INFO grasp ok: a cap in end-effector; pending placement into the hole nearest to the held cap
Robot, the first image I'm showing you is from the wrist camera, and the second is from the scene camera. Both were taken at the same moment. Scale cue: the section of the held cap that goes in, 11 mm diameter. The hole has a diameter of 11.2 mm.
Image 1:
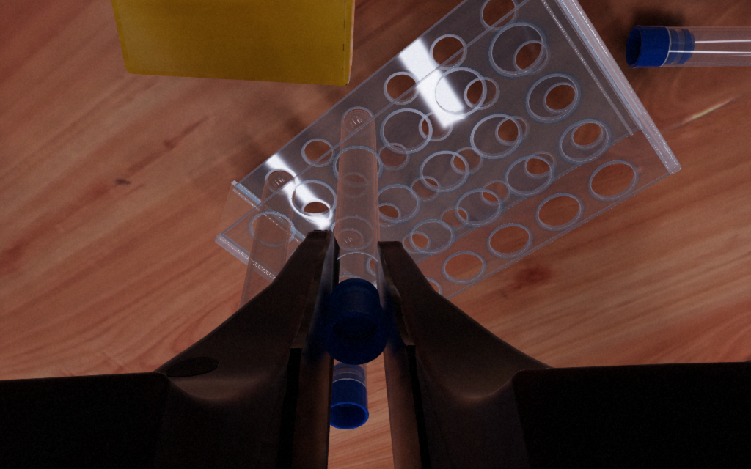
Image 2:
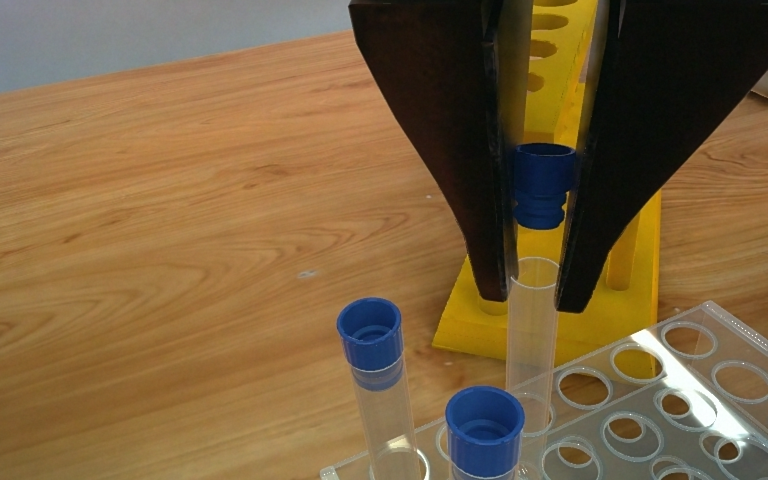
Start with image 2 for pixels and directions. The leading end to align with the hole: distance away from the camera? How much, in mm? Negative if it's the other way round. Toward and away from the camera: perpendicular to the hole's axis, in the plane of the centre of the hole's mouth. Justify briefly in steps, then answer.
Image 2: leading end at [538, 223], hole at [535, 272]
Image 1: leading end at [355, 295], hole at [356, 270]
Let g be the gap along the axis, d the offset away from image 2's camera, and s the offset to the right in image 2
s ≈ 0.1 mm
In image 2 it looks 11.0 mm out along the axis: 0.79 g + 0.61 d = 11.0
In image 1 it looks 5.8 mm out along the axis: 0.69 g - 0.72 d - 0.07 s = 5.8
Solving: g = 11.6 mm, d = 3.0 mm
Final answer: -3.0

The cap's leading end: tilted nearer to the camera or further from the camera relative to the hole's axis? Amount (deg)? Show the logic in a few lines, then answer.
If it were straight, the cap would be seen about 56° from end-on
It's seen about 71° from end-on
Its back end leans 71 - 56 = 15° further from the camera, so its leading end points nearer to the camera
Final answer: Nearer, 15°

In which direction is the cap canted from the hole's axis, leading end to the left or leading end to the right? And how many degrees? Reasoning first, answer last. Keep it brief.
Leading end at [538, 223]
10 mm back along its center line: [542, 179]
If it were straight, that would be at [540, 184]
The difference has a component of 1.7 px to the right
At about 4.78 px/mm, that's 1.7 / 4.78 = 0.4 mm
Its back end leans asin(0.4 / 10) = 2° that way, so its leading end points to the left
Final answer: Left, 2°
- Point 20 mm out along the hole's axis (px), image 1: [355, 333]
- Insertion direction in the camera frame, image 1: [-0.01, -0.65, 0.76]
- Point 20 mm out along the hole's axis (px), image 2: [539, 197]
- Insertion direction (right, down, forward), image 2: [0.09, 0.82, 0.57]
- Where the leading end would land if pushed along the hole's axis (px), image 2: [536, 264]
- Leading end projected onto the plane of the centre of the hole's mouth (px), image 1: [356, 261]

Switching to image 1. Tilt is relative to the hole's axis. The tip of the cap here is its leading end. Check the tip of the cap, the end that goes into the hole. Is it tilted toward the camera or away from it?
Away from it

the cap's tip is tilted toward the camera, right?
no

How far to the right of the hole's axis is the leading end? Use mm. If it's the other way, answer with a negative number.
-0.2
